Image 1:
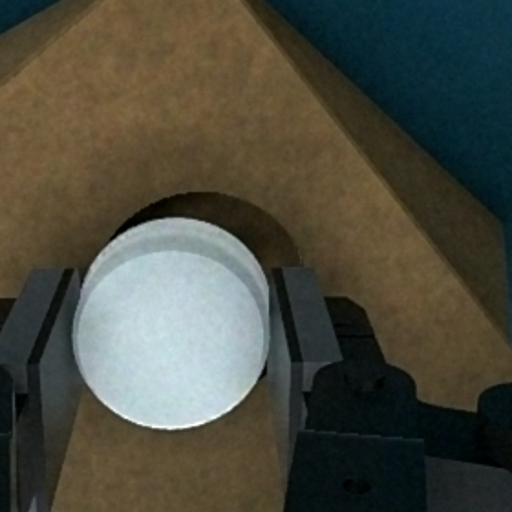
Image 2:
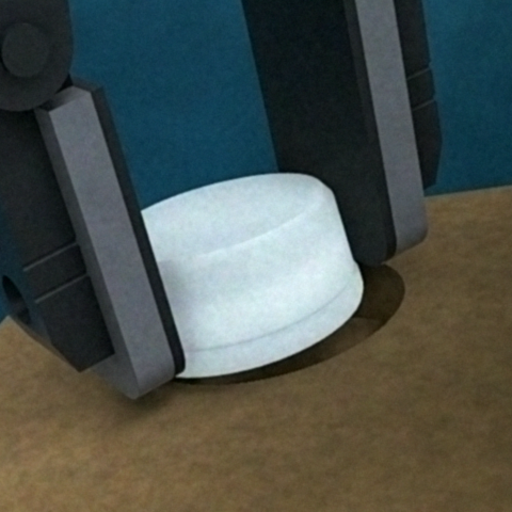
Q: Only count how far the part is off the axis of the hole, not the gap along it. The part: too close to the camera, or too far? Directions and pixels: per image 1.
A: Too far
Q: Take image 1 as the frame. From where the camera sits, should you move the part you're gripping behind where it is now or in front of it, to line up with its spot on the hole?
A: In front
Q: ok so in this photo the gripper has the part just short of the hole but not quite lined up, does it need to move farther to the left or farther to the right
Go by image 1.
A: farther to the right
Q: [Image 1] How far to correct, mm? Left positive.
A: -4 mm
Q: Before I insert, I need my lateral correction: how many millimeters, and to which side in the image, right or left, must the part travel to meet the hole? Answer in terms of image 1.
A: 4 mm, right
